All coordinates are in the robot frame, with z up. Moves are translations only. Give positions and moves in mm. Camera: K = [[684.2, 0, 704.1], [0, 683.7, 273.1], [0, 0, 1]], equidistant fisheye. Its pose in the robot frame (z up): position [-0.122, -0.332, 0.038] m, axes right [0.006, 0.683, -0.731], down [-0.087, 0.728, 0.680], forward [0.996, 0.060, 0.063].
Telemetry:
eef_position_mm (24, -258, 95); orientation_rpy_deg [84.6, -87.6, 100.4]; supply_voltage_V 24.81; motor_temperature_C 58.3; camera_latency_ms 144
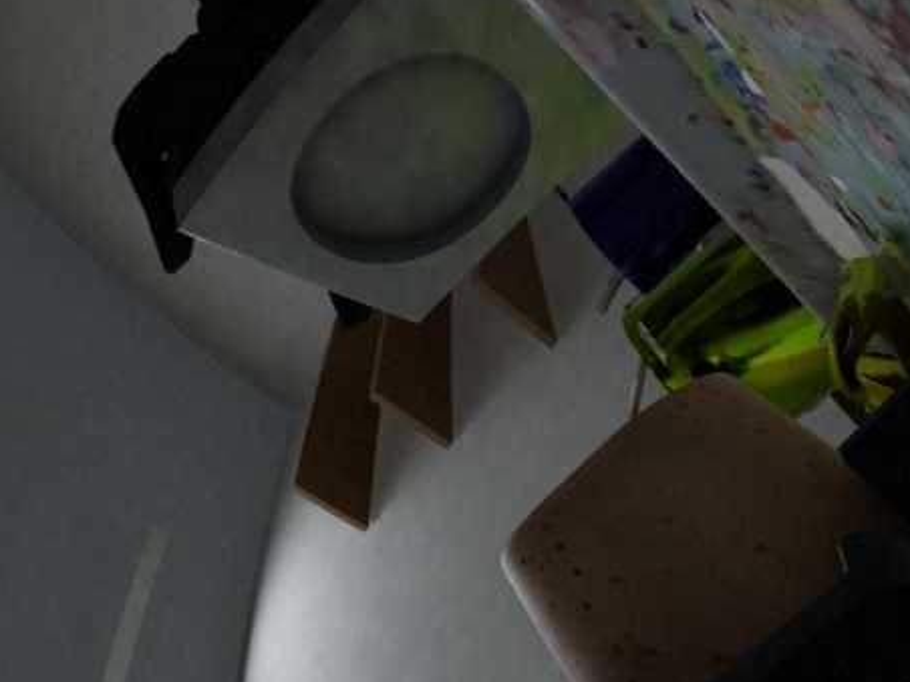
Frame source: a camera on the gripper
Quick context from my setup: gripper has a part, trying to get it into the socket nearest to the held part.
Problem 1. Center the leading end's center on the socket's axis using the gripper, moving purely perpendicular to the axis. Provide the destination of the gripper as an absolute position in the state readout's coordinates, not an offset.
(15, -263, 93)
